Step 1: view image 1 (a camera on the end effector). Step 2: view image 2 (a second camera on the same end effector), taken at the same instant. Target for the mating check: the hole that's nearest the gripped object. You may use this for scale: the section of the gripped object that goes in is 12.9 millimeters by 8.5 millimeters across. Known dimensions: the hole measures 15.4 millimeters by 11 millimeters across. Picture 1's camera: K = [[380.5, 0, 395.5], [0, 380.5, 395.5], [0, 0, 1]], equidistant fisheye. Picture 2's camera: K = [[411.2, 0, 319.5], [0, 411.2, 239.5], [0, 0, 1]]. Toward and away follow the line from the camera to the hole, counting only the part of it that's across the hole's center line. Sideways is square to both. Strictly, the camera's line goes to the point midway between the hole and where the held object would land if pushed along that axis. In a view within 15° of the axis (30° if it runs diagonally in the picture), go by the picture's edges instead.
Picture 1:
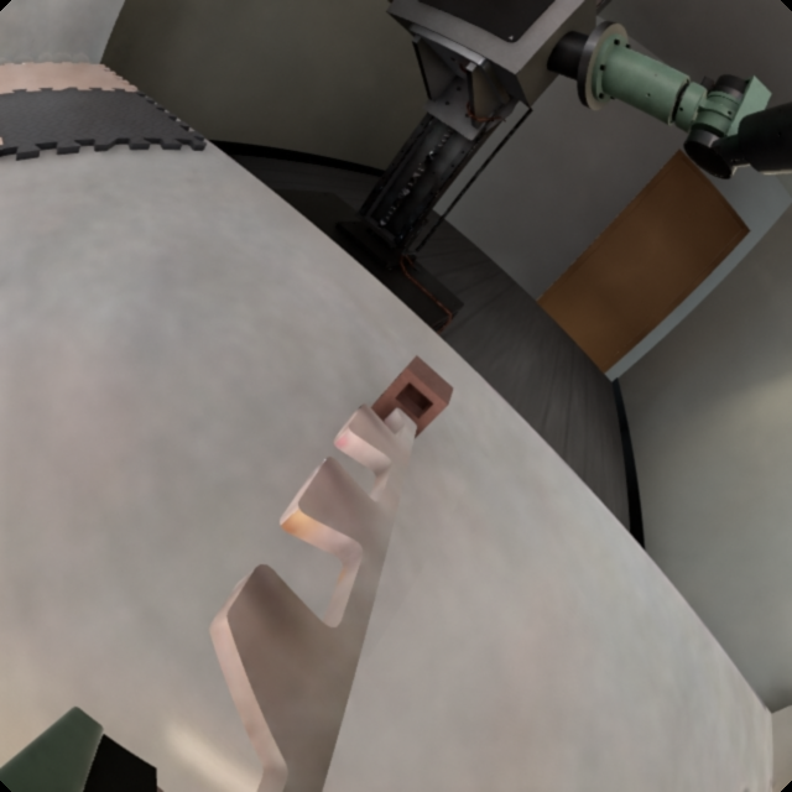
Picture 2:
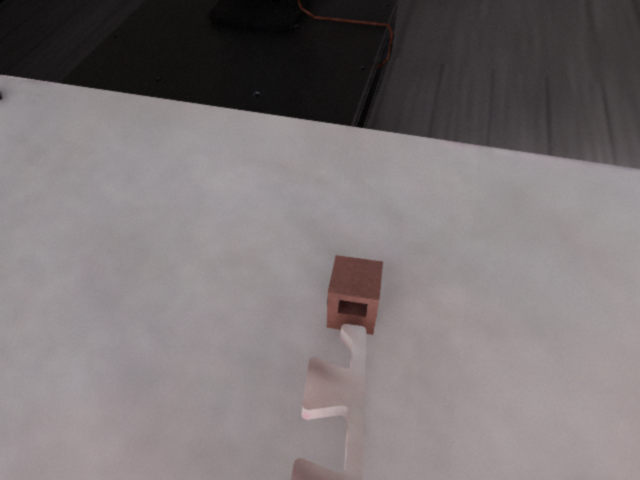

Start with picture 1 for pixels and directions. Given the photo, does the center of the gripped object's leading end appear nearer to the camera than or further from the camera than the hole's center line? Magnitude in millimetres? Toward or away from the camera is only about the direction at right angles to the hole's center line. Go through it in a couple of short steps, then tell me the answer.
Picture 1: leading end at (401, 421), hole at (414, 400)
Picture 2: leading end at (352, 330), hole at (352, 308)
Let g be the gap along the axis, d the offset away from picture 1's camera, and s the offset to the right in picture 1
s ≈ -0.3 mm
In picture 1 it looks 11.5 mm out along the axis: 0.37 g + 0.93 d = 11.5
In picture 2 it looks 11.0 mm out along the axis: 0.79 g + 0.6 d - 0.14 s = 11.0
Solving: g = 6.4 mm, d = 9.8 mm
Answer: 9.8 mm further
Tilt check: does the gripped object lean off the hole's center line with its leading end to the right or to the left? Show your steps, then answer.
Leading end at (401, 421)
50 mm back along its center line: (382, 475)
If it were straight, that would be at (370, 473)
The difference has a component of 12.1 px to the right
At about 2.86 px/mm, that's 12.1 / 2.86 = 4.2 mm
Its tail end leans asin(4.2 / 50) = 5° that way, so its leading end points to the left
Answer: Left
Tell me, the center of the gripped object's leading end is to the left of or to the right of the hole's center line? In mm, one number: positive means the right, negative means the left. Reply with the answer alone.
-0.3
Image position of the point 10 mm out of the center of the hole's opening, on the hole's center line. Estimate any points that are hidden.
(410, 407)
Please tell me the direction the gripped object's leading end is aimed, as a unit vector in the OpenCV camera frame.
[0.14, -0.31, 0.94]
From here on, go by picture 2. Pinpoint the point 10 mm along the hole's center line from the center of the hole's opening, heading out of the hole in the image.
(349, 324)
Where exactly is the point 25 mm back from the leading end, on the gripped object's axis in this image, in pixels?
(350, 371)
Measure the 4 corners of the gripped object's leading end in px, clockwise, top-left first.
(342, 323), (365, 326), (363, 336), (340, 333)
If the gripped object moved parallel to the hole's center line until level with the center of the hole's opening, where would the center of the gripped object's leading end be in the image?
(354, 320)
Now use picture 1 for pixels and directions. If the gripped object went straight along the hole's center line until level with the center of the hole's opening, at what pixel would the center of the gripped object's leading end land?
(404, 416)
